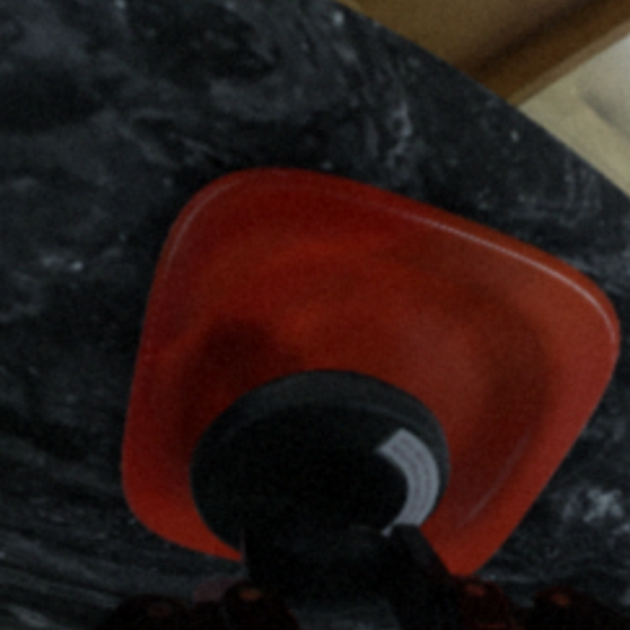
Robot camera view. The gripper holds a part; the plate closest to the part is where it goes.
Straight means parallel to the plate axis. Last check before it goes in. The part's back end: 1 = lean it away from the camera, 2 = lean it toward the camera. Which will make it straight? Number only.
2
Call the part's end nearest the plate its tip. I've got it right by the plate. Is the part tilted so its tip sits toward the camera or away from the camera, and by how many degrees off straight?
Tip toward the camera, 8°
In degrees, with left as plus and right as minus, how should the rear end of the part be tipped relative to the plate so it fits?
+3°
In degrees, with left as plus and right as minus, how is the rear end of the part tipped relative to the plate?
-3°
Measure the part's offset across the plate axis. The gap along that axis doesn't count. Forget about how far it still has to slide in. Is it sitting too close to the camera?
Yes
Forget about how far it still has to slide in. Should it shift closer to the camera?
No
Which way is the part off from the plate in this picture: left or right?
left
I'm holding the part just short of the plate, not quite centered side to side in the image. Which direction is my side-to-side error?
Leftward.
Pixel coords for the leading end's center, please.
(317, 457)
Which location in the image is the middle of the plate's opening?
(363, 431)
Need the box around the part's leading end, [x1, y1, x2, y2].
[205, 369, 427, 526]
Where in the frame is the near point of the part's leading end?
(304, 370)
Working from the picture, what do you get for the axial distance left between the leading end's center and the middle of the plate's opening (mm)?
20 mm
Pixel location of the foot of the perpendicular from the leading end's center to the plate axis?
(369, 470)
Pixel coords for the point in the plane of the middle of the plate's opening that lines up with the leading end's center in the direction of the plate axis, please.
(314, 418)
